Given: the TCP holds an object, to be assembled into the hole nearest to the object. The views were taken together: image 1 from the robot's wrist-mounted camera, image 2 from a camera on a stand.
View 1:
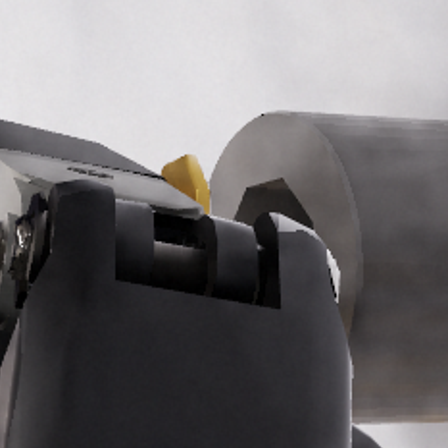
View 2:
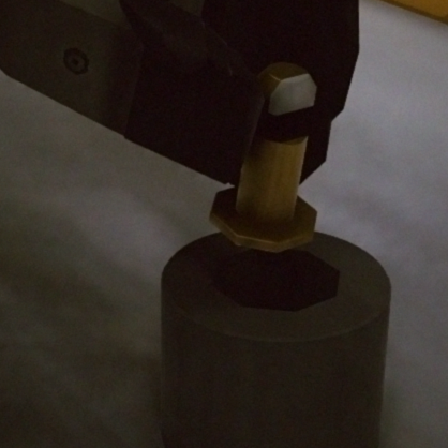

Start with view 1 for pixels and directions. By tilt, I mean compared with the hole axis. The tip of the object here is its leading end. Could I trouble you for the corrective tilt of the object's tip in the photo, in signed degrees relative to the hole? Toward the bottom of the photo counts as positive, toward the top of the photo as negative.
-5°

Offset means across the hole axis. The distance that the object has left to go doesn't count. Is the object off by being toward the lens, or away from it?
Toward the lens, 2 mm.

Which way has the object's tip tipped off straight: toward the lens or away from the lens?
Toward the lens, by 8°.

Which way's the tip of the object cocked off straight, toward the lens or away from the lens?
Toward

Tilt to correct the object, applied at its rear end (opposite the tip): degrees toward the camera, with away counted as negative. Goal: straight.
8°

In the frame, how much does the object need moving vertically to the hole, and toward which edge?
5 mm, toward the bottom edge

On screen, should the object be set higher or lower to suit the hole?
lower

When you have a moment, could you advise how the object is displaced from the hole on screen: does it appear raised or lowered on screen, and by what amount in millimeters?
Raised, 5 mm
